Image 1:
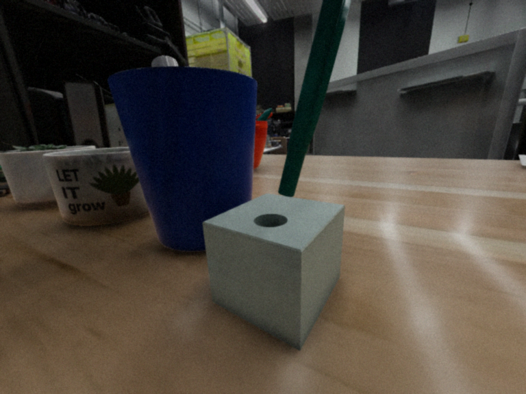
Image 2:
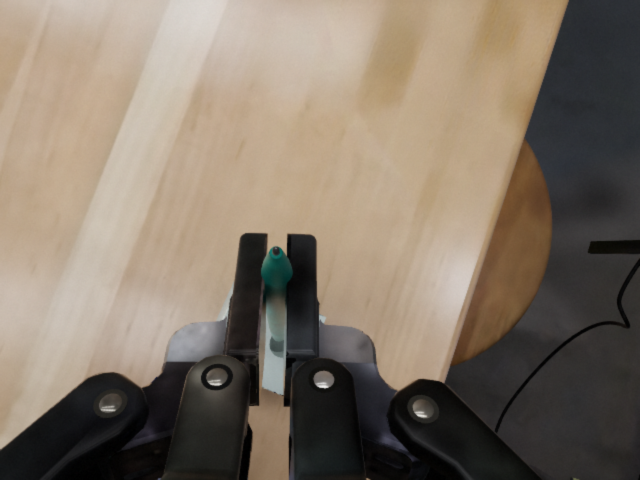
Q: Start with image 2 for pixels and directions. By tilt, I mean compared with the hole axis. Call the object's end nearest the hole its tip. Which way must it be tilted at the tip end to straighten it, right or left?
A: left
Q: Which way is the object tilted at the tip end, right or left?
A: Right
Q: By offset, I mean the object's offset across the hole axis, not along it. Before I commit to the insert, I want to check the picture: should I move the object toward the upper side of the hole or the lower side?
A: Move it toward the lower side in the picture.
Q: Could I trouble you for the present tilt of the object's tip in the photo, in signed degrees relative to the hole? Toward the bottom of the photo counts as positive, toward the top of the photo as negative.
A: +14.3°
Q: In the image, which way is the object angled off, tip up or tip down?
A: Tip down
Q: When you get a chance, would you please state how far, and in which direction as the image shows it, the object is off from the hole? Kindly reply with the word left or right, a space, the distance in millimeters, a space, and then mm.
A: left 3.0 mm
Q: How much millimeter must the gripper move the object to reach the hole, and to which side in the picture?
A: 3.0 mm to the right
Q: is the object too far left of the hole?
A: yes
